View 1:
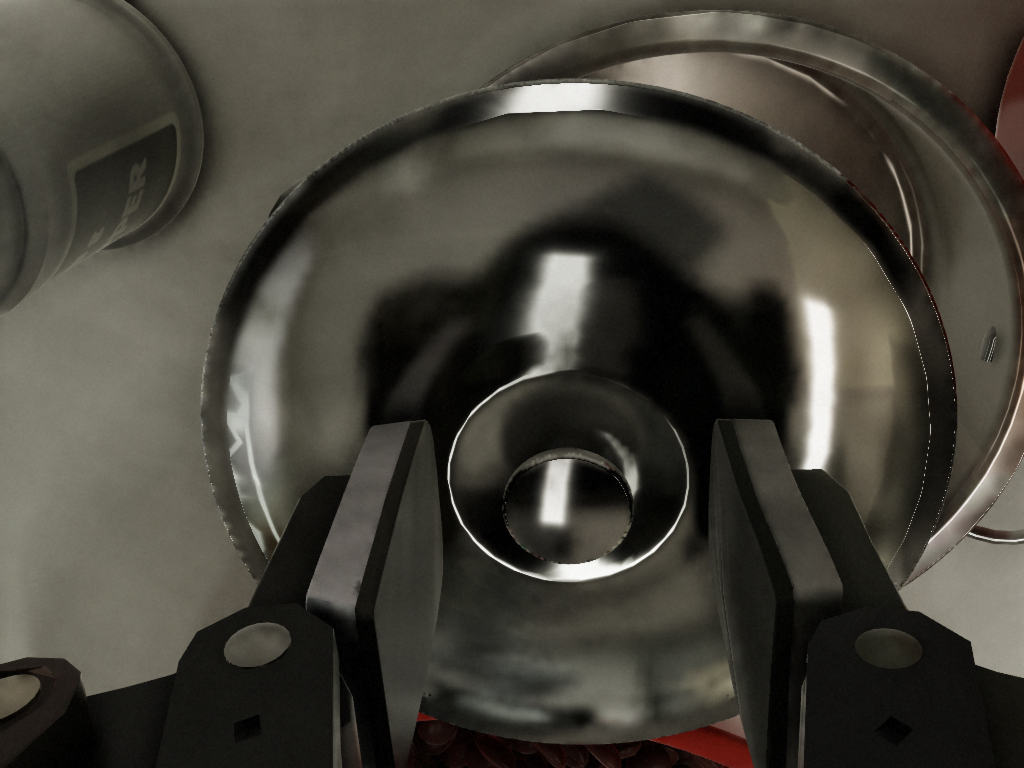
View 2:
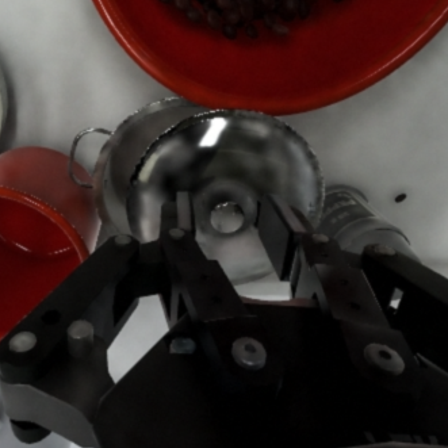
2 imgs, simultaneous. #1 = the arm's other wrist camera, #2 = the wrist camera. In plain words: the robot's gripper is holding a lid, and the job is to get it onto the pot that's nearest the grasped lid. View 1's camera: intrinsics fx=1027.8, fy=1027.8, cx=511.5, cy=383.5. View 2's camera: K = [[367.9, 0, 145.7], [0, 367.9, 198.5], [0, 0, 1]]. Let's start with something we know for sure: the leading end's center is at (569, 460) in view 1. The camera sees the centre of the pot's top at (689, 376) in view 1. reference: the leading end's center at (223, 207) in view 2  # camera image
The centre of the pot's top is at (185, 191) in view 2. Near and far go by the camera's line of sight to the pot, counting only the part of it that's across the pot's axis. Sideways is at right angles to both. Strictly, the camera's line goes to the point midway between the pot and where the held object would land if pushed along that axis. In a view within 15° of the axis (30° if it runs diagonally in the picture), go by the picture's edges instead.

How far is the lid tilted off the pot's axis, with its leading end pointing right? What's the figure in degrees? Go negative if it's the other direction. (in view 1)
-1

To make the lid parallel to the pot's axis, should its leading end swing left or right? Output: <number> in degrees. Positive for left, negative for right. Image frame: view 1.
-1

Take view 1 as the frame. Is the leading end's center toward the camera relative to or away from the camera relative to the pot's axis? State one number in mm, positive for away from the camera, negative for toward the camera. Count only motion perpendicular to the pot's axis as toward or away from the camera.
1

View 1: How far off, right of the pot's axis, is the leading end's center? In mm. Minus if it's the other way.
-16
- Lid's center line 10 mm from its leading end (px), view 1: (568, 503)
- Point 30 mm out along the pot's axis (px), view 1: (705, 487)
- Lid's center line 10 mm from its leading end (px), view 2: (226, 216)
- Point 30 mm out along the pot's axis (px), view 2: (191, 216)
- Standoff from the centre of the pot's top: 22 mm
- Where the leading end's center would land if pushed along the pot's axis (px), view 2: (215, 189)
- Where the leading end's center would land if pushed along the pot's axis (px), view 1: (575, 384)
